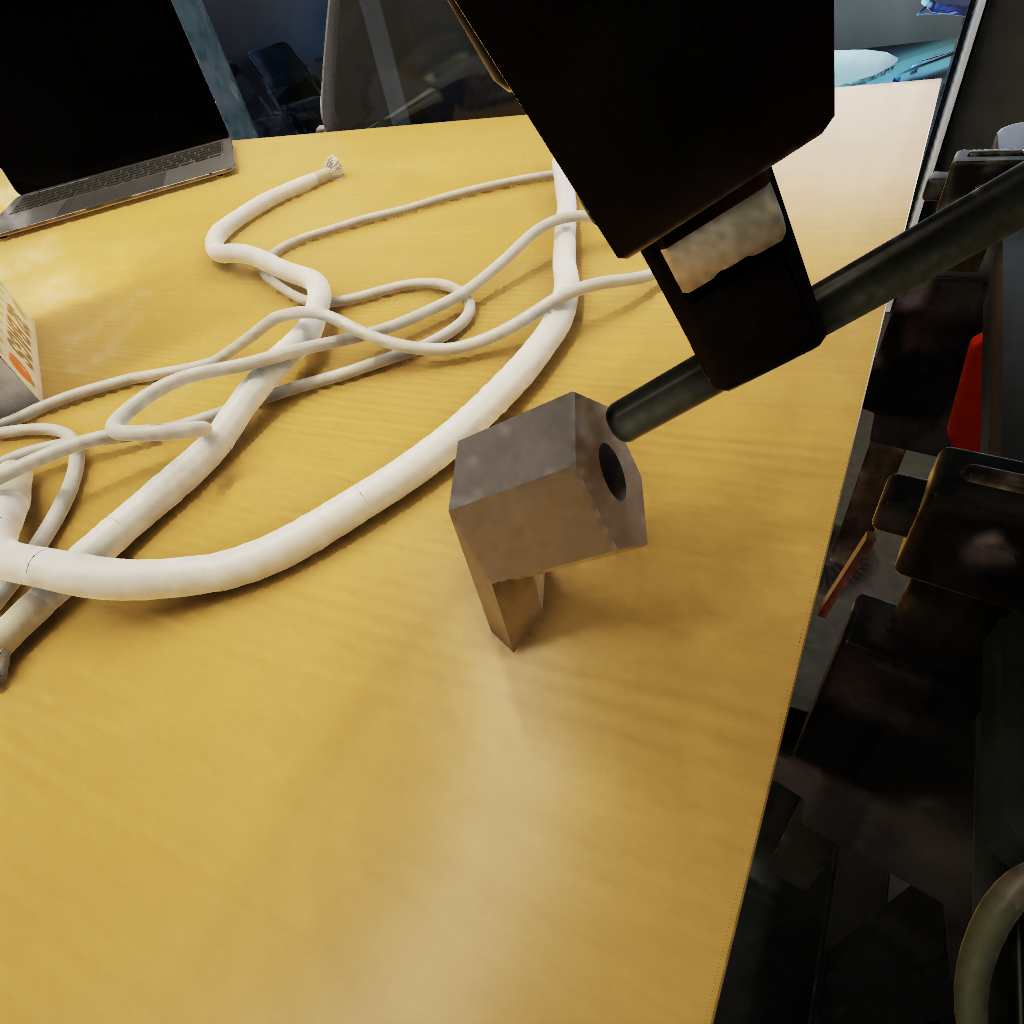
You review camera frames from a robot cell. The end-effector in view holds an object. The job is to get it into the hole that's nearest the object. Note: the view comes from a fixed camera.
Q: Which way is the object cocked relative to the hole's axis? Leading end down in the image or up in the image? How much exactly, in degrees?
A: Down, 8.5°
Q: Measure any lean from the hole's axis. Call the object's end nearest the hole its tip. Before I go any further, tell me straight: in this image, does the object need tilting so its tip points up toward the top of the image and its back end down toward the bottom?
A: Yes
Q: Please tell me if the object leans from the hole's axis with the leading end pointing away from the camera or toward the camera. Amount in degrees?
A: Toward, 3.6°
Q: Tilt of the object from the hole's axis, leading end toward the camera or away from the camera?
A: Toward
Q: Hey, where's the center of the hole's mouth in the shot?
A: (613, 471)
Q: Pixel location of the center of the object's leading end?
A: (612, 427)
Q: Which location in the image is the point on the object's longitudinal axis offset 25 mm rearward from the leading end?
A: (713, 370)
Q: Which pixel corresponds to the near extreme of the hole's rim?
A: (603, 476)
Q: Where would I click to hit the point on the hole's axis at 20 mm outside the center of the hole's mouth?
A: (695, 443)
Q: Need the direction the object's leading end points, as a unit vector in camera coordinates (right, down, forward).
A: [-0.79, 0.43, 0.44]
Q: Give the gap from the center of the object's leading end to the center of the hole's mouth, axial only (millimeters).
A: 4 mm
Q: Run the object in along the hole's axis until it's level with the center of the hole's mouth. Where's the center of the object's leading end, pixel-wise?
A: (598, 433)
